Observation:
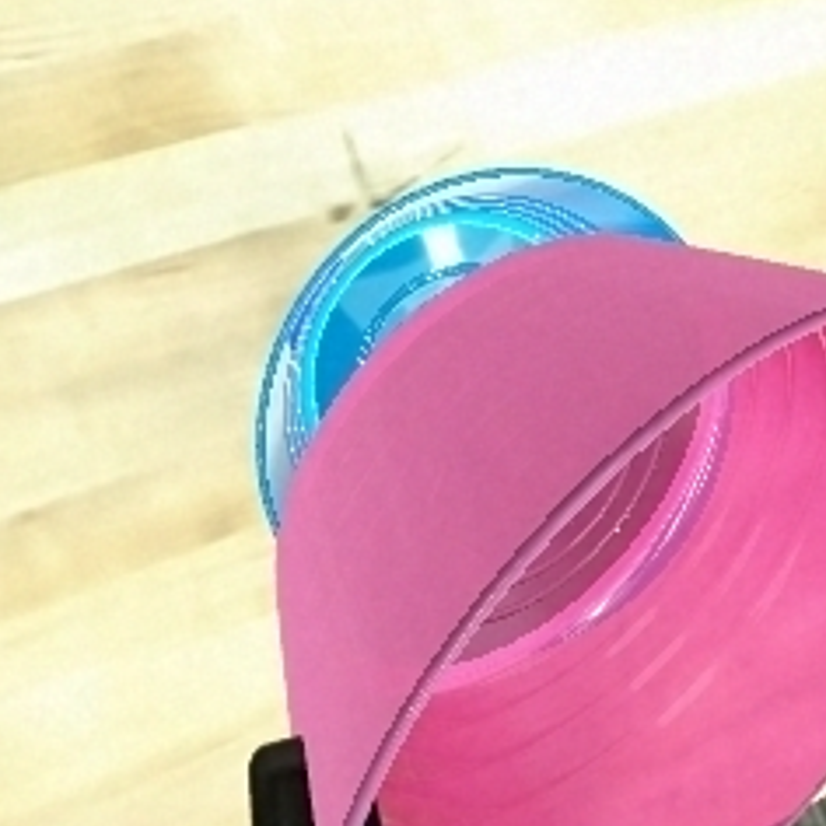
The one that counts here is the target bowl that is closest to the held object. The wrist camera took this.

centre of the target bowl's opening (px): (516,422)
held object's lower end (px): (527,471)
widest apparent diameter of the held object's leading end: 543 px
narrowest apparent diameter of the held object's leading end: 335 px
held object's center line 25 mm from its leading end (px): (618,567)
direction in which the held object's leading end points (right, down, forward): [-0.53, -0.38, 0.76]
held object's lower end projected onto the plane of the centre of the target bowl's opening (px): (457,396)
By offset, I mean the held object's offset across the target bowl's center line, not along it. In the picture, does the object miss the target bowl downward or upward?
It misses upward in the picture.
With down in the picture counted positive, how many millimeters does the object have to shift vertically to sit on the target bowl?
8.0 mm
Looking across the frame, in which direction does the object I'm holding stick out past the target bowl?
To the left.
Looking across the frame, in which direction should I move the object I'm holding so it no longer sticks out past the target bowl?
To the right.
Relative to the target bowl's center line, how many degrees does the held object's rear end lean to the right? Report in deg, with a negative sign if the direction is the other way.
14.5
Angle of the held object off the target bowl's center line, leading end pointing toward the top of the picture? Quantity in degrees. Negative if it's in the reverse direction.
16.2
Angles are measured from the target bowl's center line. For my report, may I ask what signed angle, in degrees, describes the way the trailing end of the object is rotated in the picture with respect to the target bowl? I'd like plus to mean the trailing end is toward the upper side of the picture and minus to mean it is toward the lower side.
-16.2°
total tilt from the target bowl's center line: 22.0°
